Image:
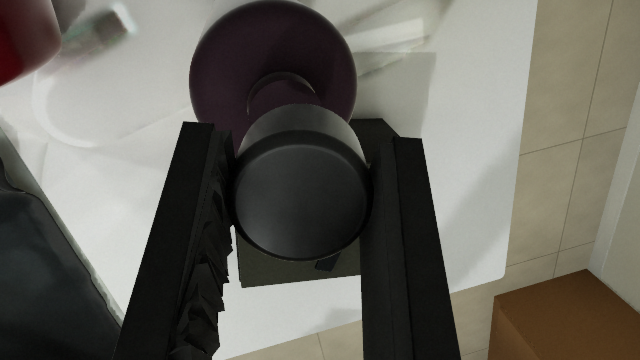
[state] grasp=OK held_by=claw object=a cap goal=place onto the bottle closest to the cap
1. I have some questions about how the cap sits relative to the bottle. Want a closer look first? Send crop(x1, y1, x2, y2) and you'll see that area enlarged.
crop(170, 60, 390, 280)
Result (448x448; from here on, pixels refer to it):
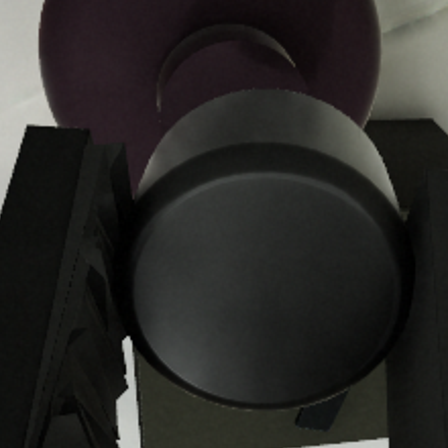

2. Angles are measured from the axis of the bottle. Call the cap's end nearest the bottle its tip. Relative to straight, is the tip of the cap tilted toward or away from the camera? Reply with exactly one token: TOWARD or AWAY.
AWAY

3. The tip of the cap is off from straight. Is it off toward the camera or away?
away

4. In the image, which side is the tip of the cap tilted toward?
Right

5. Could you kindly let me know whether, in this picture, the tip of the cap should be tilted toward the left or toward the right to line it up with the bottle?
The tip should be tilted toward the left.

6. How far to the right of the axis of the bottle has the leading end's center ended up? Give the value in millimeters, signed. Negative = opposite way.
-0.6

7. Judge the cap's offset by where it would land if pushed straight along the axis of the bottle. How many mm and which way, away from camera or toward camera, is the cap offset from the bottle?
1.5 mm away from the camera.

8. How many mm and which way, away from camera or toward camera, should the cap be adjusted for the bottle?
1.5 mm toward the camera.
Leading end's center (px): (267, 210)
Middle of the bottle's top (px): (236, 116)
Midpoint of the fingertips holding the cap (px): (267, 219)
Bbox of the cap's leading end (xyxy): [141, 87, 391, 316]
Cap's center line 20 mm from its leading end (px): (265, 282)
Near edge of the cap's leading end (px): (226, 93)
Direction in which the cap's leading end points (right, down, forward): [-0.03, -0.45, 0.89]
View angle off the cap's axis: 24 deg
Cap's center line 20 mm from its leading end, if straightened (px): (295, 289)
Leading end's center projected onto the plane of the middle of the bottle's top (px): (236, 125)
